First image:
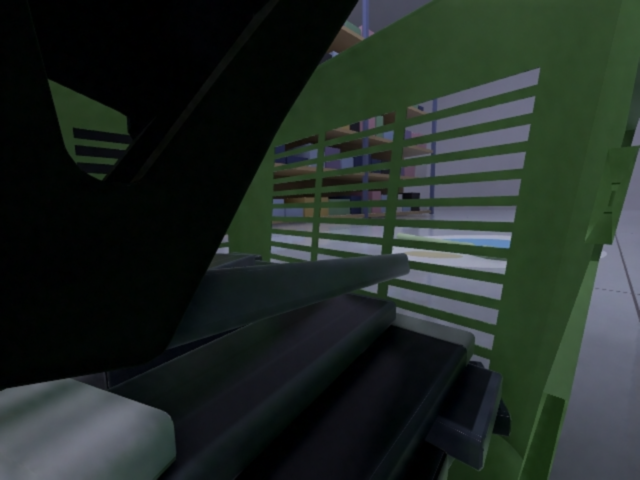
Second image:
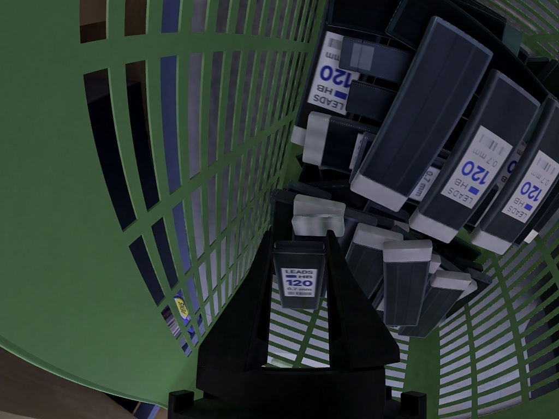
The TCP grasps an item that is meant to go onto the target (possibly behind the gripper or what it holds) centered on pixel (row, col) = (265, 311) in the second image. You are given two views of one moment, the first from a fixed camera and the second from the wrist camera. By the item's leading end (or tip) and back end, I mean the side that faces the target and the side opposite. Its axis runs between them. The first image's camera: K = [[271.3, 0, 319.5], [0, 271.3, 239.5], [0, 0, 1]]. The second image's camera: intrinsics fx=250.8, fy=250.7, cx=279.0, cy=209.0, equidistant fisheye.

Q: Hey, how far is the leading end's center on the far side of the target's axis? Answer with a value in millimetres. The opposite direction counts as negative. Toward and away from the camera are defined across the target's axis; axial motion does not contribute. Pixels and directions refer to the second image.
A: 2.5

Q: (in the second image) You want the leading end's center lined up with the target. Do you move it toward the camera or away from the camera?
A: Toward

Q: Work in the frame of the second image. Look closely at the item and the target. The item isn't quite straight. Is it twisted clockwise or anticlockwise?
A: anticlockwise

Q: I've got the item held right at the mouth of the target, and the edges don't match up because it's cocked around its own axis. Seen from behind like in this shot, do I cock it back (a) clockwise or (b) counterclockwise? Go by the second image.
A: a

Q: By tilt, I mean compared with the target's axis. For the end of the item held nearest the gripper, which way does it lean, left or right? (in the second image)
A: right

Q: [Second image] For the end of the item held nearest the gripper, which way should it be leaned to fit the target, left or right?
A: left

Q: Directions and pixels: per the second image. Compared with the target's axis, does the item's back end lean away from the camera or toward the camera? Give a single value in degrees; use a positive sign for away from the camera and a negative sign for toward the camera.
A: 5.3

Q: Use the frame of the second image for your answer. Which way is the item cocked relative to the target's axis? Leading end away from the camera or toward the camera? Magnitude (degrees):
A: Toward, 5.3°

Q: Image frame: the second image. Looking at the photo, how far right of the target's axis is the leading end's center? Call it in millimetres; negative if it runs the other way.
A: -5.0

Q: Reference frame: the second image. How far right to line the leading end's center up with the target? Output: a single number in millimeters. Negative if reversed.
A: 5.0
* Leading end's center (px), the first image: [301, 296]
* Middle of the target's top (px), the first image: [283, 337]
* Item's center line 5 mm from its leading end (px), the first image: [298, 277]
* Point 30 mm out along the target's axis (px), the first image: [279, 228]
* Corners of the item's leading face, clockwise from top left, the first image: [39, 349], [337, 281], [411, 274], [126, 366]
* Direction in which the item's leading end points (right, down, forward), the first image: [0.14, 0.98, -0.11]
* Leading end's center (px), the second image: [300, 276]
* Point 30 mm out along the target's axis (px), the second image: [300, 297]
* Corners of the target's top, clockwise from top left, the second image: [292, 216], [341, 227], [324, 299], [289, 290]
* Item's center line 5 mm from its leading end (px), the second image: [299, 282]
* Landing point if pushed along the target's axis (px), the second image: [304, 264]
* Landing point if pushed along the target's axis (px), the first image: [302, 339]

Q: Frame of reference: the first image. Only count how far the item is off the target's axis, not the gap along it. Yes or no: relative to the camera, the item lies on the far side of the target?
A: No
